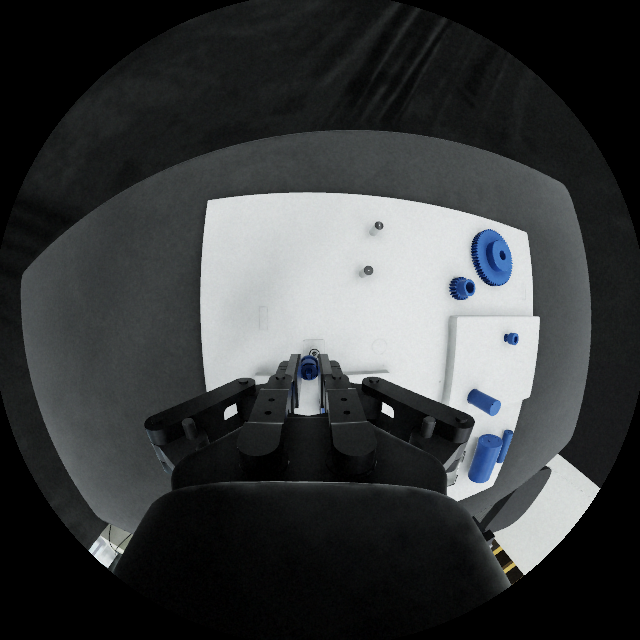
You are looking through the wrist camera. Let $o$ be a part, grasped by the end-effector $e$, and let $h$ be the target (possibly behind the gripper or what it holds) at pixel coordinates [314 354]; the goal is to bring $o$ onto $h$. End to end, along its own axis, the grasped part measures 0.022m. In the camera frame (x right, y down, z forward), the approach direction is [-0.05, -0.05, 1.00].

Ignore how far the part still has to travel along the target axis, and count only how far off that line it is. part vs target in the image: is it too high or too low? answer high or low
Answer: low
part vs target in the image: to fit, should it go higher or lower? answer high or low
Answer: high
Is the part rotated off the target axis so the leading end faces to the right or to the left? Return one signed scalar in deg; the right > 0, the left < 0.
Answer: 1
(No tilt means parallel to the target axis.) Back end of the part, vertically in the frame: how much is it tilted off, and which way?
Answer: 7°, down
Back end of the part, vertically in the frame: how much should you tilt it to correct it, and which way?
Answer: 7°, up
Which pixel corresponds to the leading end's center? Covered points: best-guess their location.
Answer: (309, 364)
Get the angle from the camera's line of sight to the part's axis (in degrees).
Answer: 21°
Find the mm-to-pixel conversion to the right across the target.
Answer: 1.3
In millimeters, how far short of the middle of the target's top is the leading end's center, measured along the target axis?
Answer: Unclear from nearly end-on: roughly 0 to 17 mm. A look from the side would help.
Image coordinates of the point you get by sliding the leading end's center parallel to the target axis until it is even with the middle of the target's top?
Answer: (309, 361)
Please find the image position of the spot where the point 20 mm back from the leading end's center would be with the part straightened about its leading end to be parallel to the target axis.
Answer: (309, 371)
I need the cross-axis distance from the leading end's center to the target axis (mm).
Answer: 7 mm
